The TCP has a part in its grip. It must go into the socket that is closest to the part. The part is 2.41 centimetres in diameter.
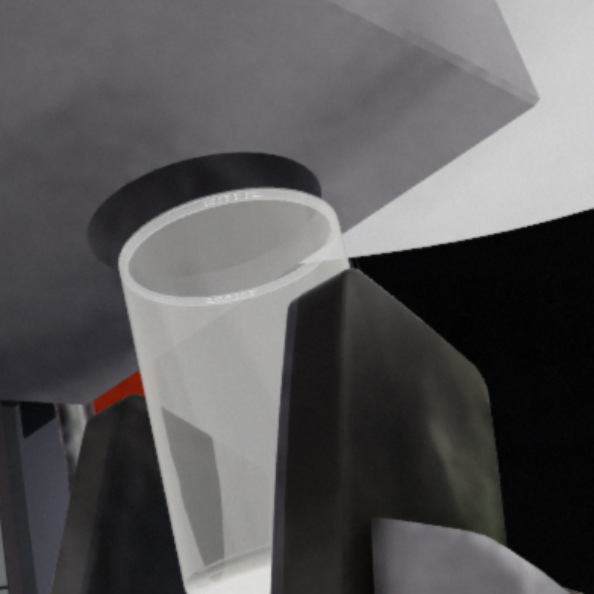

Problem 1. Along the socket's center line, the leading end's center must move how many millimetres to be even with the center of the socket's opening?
2 mm
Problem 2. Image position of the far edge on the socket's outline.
(218, 270)
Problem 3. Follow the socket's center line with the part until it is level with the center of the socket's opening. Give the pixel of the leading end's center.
(225, 231)
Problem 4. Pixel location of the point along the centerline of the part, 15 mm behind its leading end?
(259, 377)
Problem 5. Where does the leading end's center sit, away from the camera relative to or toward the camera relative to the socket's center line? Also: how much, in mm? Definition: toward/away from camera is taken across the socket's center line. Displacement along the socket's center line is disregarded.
3 mm away
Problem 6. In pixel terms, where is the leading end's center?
(229, 248)
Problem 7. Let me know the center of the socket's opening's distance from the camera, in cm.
9.9 cm
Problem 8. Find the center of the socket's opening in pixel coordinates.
(206, 220)
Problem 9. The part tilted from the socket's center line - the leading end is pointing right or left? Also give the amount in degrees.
0.9 degrees right
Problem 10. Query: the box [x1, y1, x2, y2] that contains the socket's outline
[86, 152, 321, 277]
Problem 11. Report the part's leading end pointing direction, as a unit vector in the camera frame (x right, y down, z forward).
[-0.21, -0.87, 0.45]
